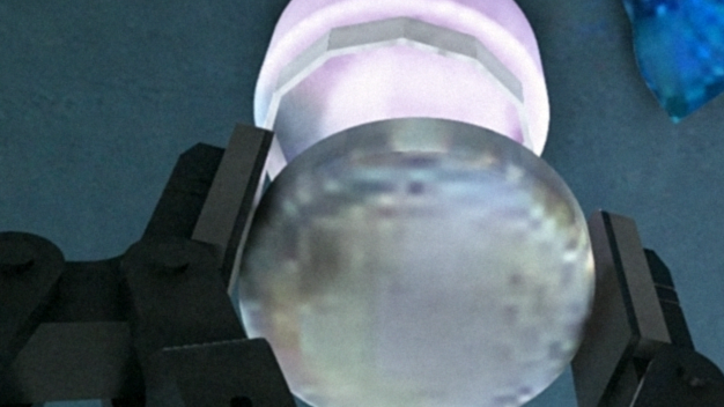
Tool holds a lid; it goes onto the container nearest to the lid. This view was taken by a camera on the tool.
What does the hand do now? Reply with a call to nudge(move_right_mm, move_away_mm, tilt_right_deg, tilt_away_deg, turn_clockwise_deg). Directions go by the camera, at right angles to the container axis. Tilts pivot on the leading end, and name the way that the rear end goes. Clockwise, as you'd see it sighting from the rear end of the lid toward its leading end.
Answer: nudge(-5.0, -0.3, 0, 7, 0)

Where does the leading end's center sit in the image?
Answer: [419, 266]

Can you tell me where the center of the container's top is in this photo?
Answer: [398, 156]

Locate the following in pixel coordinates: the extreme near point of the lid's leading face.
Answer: [428, 114]

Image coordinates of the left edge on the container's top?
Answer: [259, 149]

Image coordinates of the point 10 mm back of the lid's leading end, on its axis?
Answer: [418, 304]

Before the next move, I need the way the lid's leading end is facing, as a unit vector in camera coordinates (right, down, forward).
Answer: [-0.05, -0.50, 0.87]

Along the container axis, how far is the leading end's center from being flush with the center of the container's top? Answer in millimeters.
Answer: 30.4 mm

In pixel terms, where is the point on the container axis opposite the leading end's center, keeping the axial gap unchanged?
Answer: [391, 264]

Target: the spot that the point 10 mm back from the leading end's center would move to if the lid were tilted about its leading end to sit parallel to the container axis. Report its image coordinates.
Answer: [418, 309]

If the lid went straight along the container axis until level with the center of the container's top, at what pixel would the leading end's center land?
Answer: [423, 158]

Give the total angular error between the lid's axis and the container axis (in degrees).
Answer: 7
